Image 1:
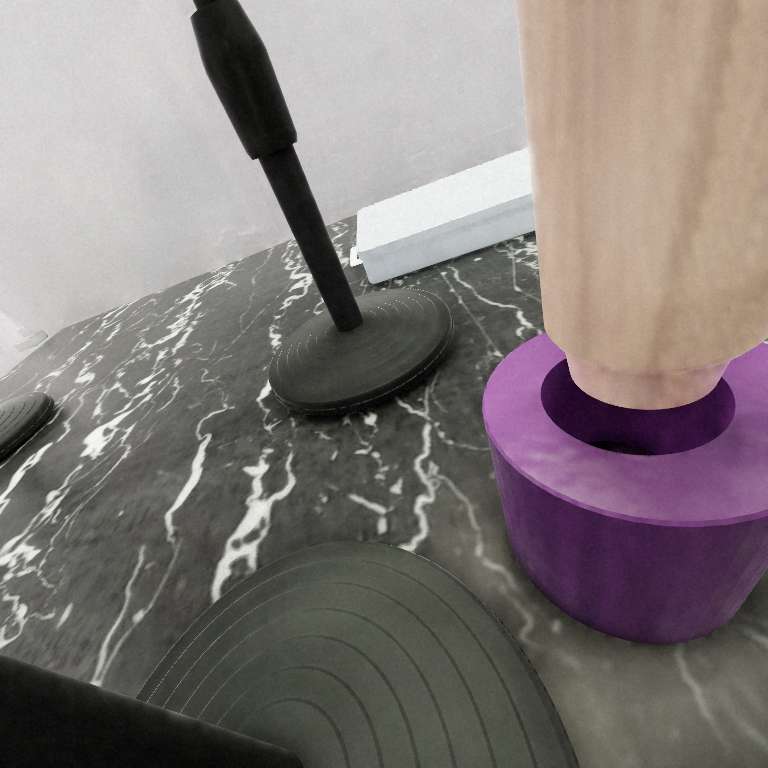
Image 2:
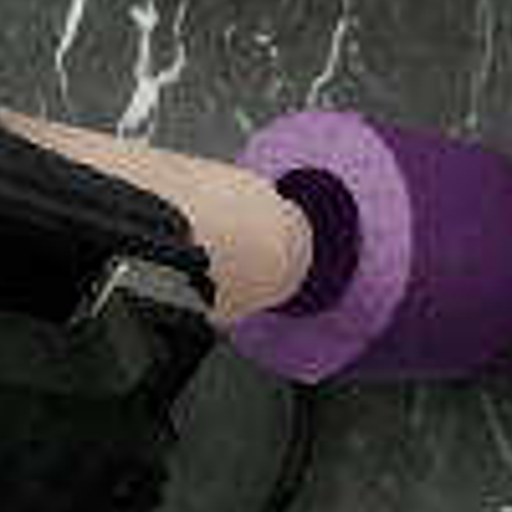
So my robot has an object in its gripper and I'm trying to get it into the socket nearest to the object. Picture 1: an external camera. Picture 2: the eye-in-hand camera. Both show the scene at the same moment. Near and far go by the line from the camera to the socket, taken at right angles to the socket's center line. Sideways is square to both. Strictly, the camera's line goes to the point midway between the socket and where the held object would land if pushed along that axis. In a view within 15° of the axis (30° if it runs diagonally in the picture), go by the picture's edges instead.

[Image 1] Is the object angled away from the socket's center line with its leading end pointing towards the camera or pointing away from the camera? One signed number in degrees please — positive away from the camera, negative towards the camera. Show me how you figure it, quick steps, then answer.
If it were straight, the object would be seen about 50° from end-on
It's seen about 51° from end-on
Its back end leans 51 - 50 = 1° away from the camera, so its leading end points towards the camera
=> -1
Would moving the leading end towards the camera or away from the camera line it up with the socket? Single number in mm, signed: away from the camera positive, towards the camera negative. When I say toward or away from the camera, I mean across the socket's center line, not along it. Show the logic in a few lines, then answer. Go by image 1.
Image 1: leading end at [637, 371], socket at [627, 391]
Image 2: leading end at [274, 251], socket at [302, 242]
Let g be the gap along the axis, d the offset away from image 1's camera, and s the offset to the right in image 1
s ≈ 1.3 mm
In image 1 it looks 3.9 mm out along the axis: 0.74 g + 0.68 d - 0.01 s = 3.9
In image 2 it looks 5.3 mm out along the axis: 0.68 g - 0.42 d - 0.61 s = 5.3
Solving: g = 7.5 mm, d = -2.4 mm
=> 2.4
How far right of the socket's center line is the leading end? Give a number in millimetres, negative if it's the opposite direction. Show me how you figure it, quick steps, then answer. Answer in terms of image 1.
Leading end at [637, 371], socket at [627, 391]
Gap along the axis ≈ 7.5 mm
Pushed straight in, it lands at [633, 400]
Its miss has a component of 7.7 px right
Scale that way ≈ 6.14 px/mm
Offset = 7.7 / 6.14 = 1.3 mm
=> 1.3
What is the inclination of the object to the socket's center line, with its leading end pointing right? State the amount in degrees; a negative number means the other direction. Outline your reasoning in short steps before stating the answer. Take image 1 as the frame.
Leading end at [637, 371]
30 mm back along its center line: [658, 197]
If it were straight, that would be at [660, 198]
The difference has a component of 2.6 px left
At about 9.42 px/mm, that's 2.6 / 9.42 = 0.3 mm
Its back end leans asin(0.3 / 30) = 1° that way, so its leading end points right
=> 1
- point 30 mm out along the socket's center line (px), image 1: [643, 246]
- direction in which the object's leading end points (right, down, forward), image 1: [0.31, 0.76, 0.58]
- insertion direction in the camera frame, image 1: [0.31, 0.75, 0.59]
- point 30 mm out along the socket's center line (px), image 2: [196, 227]
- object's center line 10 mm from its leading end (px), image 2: [239, 246]
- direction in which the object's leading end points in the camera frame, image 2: [0.74, 0.26, 0.61]
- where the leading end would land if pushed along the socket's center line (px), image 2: [299, 255]
